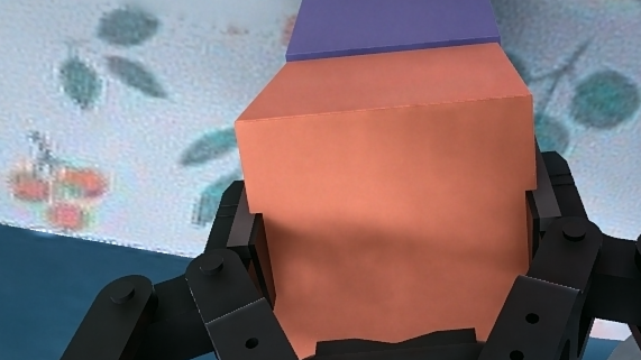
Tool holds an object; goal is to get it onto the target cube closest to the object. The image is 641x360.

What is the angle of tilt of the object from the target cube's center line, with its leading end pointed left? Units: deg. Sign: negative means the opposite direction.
-1

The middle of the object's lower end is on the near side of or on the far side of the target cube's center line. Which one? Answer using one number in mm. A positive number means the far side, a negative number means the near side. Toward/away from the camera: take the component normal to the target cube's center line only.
+0.1

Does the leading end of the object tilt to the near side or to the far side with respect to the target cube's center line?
Far side

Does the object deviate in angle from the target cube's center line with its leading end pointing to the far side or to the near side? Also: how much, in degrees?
Far side, 15°

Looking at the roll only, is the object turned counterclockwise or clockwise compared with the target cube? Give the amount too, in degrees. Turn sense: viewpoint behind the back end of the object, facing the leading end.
0°
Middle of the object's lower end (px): (402, 152)
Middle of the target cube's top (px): (402, 136)
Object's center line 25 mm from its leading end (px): (400, 178)
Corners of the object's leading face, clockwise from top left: (286, 61), (498, 41), (509, 236), (315, 253)
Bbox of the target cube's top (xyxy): [284, 34, 504, 222]
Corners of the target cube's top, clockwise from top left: (284, 53), (501, 34), (504, 207), (319, 222)
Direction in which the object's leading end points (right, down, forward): [0.00, -0.30, 0.95]
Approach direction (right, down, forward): [-0.02, -0.54, 0.84]
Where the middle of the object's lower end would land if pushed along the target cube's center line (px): (402, 136)
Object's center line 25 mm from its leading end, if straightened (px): (402, 197)
